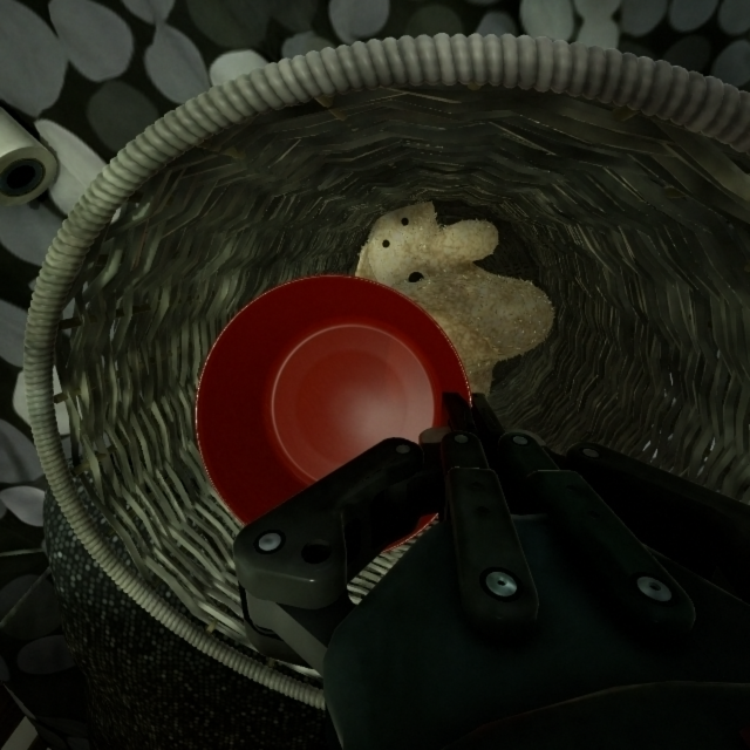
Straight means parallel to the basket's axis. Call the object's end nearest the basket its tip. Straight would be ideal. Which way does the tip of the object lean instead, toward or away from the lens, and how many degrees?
Away from the lens, 23.6°
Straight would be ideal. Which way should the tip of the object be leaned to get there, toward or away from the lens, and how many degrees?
Toward the lens, 23.6°
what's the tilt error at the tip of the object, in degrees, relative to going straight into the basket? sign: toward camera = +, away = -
-23.6°
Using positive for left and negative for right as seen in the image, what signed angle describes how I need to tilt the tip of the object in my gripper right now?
6.4°
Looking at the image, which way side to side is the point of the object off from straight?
Right
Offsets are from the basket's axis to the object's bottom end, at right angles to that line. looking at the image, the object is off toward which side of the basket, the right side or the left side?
the left side
